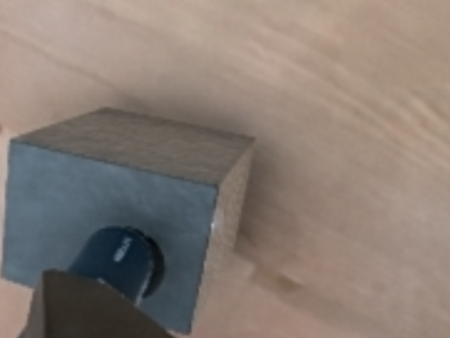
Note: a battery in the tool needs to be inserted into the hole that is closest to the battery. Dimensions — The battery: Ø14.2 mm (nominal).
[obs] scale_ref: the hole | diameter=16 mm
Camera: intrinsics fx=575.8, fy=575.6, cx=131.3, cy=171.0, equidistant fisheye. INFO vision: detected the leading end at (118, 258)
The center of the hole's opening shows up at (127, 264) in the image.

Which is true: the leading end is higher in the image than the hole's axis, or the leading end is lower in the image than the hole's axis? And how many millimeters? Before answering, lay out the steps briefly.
Leading end at (118, 258), hole at (127, 264)
Gap along the axis ≈ 3.6 mm
Pushed straight in, it lands at (124, 251)
Its miss has a component of 11.9 px up in the image
Scale that way ≈ 4.58 px/mm
Offset = 11.9 / 4.58 = 2.6 mm
Answer: Higher, 2.6 mm

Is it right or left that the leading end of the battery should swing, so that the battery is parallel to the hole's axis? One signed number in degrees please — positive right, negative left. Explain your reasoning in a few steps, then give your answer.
Leading end at (118, 258)
10 mm back along its center line: (104, 282)
If it were straight, that would be at (99, 277)
The difference has a component of 5.5 px right
At about 5.21 px/mm, that's 5.5 / 5.21 = 1.1 mm
Its back end leans asin(1.1 / 10) = 6° that way, so its leading end points left
Answer: 6

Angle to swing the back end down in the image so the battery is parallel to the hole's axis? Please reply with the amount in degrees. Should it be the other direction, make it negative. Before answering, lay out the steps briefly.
Leading end at (118, 258)
10 mm back along its center line: (104, 282)
If it were straight, that would be at (99, 277)
The difference has a component of 3.9 px down in the image
At about 5.03 px/mm, that's 3.9 / 5.03 = 0.8 mm
Its back end leans asin(0.8 / 10) = 5° that way, so its leading end points up in the image
Answer: -5
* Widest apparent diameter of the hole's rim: 79 px
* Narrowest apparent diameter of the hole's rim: 68 px
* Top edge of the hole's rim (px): (127, 226)
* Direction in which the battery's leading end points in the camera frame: [0.23, -0.30, 0.93]
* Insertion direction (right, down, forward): [0.33, -0.22, 0.92]
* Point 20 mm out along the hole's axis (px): (88, 306)
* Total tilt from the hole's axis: 7°
